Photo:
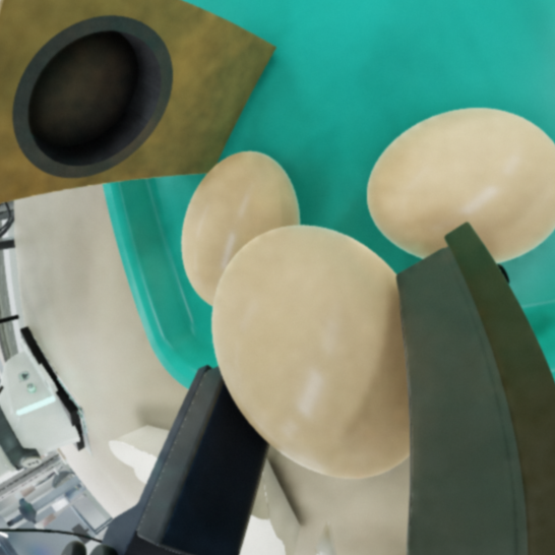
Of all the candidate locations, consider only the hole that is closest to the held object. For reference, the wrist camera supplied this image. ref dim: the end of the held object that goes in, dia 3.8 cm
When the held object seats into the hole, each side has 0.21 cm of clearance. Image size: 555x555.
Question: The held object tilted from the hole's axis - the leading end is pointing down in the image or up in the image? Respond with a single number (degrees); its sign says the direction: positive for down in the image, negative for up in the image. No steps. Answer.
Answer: -16
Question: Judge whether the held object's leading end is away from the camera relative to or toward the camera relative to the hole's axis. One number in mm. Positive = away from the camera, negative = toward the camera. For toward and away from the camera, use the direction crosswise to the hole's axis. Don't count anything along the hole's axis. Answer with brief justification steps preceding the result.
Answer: Leading end at (254,238), hole at (99,101)
Gap along the axis ≈ 60.8 mm
Pushed straight in, it lands at (114,119)
Its miss has a component of 23.4 px away from the camera
Scale that way ≈ 2.62 px/mm
Offset = 23.4 / 2.62 = 8.9 mm
Final answer: 8.9
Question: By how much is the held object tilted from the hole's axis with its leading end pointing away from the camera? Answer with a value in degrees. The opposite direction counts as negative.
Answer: -14
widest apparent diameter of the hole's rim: 150 px
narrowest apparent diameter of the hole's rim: 116 px
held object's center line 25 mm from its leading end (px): (319,342)
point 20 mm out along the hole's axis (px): (129,126)
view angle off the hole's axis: 31°
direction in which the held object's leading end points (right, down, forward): [-0.53, -0.84, -0.04]
